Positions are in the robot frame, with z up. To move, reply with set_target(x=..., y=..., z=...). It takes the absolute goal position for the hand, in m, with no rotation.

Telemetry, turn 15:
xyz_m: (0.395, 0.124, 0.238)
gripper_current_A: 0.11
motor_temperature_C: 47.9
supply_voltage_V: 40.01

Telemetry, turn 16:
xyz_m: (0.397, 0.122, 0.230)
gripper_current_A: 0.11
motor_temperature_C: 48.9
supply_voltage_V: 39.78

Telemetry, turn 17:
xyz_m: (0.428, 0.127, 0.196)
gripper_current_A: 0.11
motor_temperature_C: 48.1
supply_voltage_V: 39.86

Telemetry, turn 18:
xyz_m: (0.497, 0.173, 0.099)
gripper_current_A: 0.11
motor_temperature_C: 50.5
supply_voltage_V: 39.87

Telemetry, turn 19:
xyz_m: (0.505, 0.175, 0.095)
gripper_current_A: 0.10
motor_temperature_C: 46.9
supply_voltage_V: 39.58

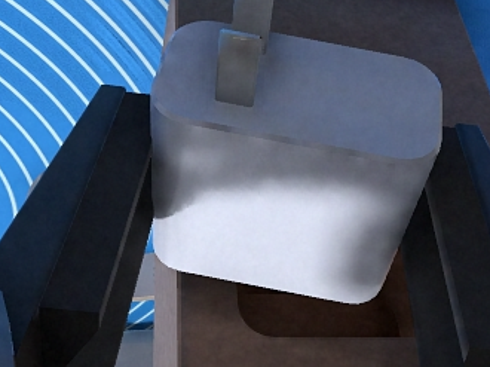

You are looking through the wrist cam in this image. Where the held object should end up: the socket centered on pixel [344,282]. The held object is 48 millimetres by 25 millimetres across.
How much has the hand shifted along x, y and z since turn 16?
(0.108, 0.053, -0.135)
